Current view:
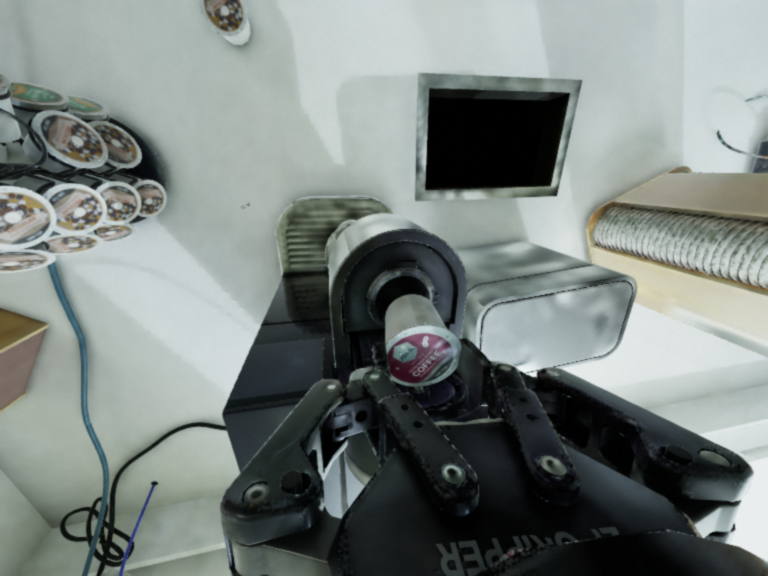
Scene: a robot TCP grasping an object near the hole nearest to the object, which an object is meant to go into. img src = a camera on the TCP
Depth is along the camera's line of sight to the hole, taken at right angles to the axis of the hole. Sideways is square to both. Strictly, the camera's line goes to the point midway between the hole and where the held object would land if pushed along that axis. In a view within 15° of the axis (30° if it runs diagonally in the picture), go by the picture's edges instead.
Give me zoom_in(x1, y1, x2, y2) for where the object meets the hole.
zoom_in(350, 230, 490, 370)
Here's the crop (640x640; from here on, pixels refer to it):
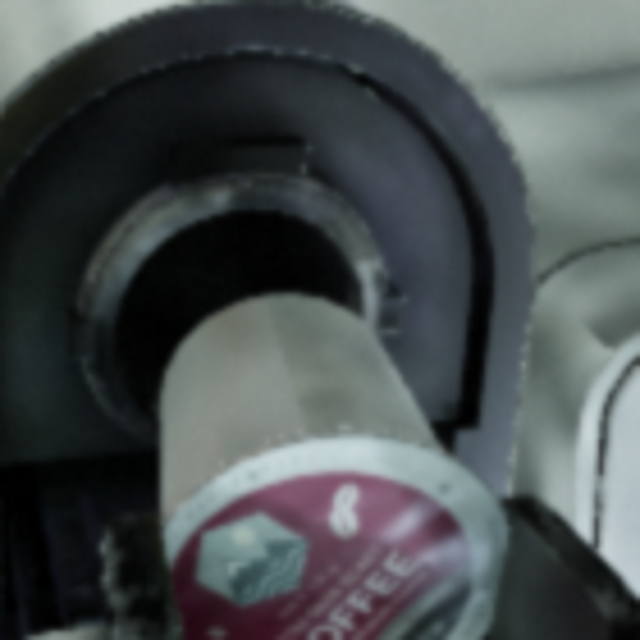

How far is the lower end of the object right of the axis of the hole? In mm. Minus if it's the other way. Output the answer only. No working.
-0.1

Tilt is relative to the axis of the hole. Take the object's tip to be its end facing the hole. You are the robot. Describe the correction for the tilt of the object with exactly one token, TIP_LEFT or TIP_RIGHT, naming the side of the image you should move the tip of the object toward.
TIP_LEFT

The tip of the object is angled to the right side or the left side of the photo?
It is angled to the right side.
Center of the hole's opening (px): [241, 329]
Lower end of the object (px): [274, 389]
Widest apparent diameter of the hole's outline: 257 px
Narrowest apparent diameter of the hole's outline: 222 px
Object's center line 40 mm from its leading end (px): [321, 562]
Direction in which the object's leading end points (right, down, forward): [-0.08, -0.50, 0.86]
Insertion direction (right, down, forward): [-0.19, -0.38, 0.91]
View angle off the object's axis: 36.8 degrees
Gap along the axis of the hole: 22.7 mm
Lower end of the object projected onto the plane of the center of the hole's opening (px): [240, 329]
